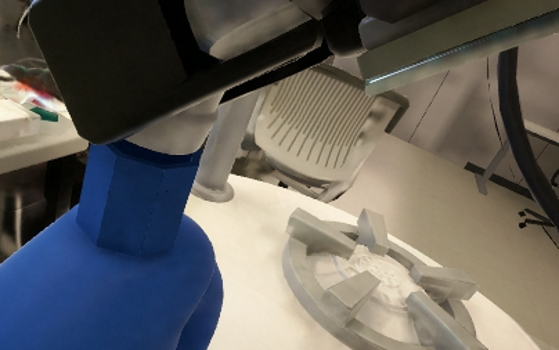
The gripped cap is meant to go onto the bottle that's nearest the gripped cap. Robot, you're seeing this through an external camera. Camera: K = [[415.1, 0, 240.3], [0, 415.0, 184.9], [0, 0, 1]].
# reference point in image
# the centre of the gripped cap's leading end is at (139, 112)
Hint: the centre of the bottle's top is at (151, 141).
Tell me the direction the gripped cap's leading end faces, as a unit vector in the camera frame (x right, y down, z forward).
[-0.52, 0.75, 0.41]

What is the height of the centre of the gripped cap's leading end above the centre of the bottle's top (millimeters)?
3

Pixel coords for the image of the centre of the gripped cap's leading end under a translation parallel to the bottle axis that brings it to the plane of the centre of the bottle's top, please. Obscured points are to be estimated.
(135, 129)

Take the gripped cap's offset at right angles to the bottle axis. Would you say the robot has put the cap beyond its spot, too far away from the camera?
Yes

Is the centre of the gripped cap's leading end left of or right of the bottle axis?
left

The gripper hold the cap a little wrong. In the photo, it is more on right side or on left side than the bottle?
Left side

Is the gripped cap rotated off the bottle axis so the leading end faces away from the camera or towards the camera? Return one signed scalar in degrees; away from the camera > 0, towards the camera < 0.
3.1

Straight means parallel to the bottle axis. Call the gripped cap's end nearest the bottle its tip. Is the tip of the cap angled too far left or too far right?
Too far left

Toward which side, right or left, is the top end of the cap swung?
right
